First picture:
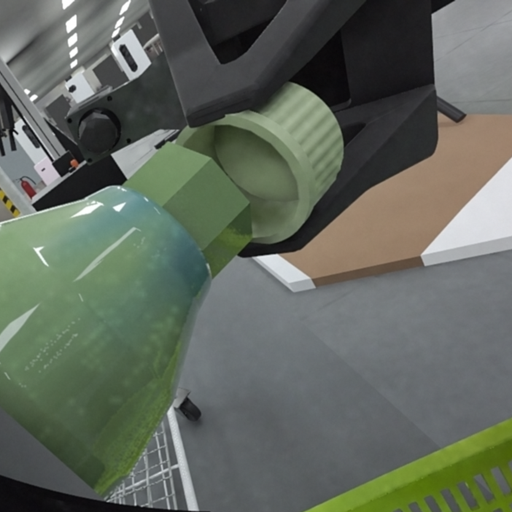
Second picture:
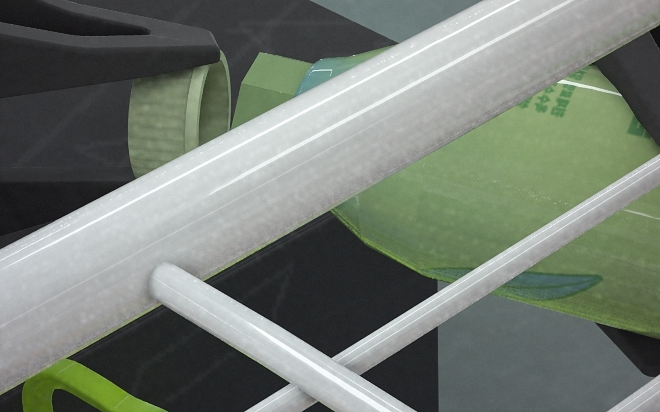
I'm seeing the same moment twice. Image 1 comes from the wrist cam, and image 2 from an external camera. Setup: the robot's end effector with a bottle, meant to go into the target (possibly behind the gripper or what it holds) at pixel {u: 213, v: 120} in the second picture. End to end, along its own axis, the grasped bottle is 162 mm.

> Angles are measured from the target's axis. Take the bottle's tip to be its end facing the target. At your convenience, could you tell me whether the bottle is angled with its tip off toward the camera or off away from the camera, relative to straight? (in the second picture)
Away

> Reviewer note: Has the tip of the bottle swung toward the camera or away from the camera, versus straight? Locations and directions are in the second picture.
The tip has swung 7.4° away from the camera.

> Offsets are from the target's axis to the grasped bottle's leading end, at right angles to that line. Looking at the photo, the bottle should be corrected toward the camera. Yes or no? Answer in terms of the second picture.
No

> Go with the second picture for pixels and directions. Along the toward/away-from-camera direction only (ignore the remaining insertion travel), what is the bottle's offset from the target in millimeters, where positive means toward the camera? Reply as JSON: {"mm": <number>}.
{"mm": 1.7}

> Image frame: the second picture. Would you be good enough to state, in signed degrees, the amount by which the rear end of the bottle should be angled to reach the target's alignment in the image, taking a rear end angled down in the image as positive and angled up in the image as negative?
-9.1°

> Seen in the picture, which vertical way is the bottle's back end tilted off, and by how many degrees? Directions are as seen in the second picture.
Down, 9.1°

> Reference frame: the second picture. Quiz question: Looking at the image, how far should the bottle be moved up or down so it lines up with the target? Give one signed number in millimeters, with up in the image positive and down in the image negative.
-3.6 mm

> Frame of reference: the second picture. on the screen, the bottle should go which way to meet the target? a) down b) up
a

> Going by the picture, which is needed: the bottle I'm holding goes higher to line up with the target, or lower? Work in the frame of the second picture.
lower
